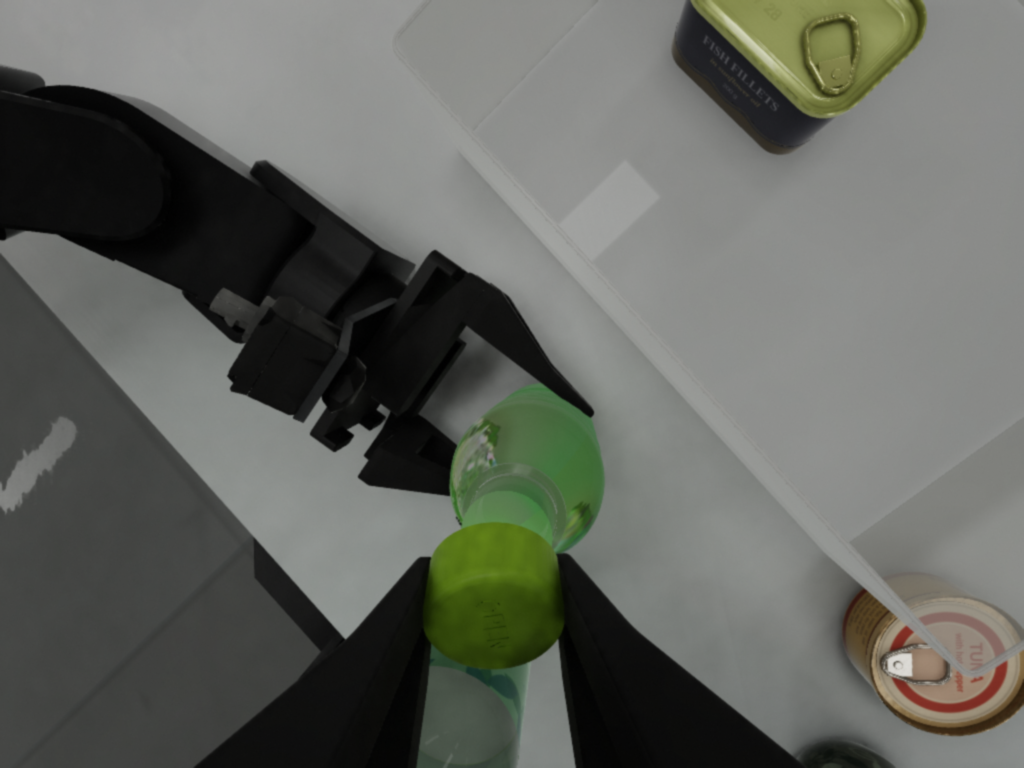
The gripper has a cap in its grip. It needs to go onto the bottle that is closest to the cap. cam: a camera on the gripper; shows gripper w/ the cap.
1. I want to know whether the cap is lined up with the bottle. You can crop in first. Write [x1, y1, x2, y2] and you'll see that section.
[350, 470, 620, 740]
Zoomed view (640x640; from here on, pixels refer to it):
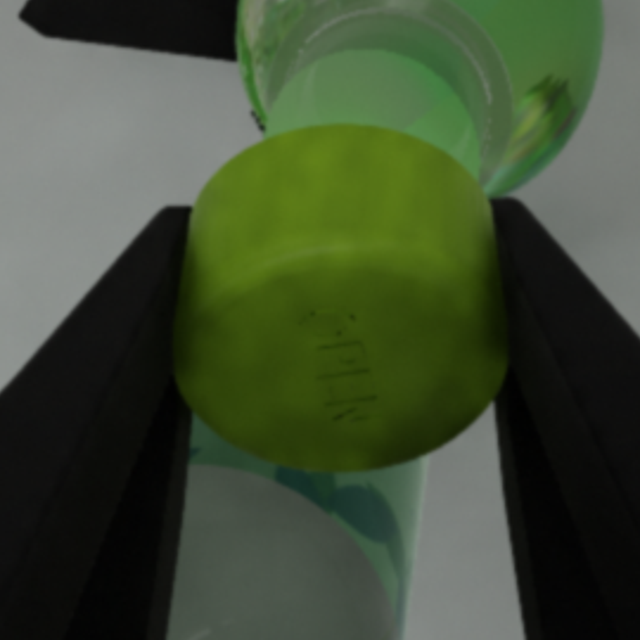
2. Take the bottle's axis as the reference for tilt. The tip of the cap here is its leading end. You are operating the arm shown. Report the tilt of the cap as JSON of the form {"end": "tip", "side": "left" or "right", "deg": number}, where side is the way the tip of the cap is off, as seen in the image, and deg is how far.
{"end": "tip", "side": "left", "deg": 15}
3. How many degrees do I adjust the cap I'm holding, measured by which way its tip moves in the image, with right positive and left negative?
15°
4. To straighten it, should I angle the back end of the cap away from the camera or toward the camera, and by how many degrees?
Toward the camera, 17 degrees
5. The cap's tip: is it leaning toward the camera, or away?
toward
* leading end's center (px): (342, 243)
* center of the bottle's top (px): (369, 156)
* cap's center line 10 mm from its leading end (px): (341, 333)
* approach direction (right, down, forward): [0.13, -0.08, 0.99]
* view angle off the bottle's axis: 25°
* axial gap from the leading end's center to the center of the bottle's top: 1.95 cm
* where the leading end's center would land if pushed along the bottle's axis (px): (371, 159)
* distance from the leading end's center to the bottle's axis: 0.04 cm
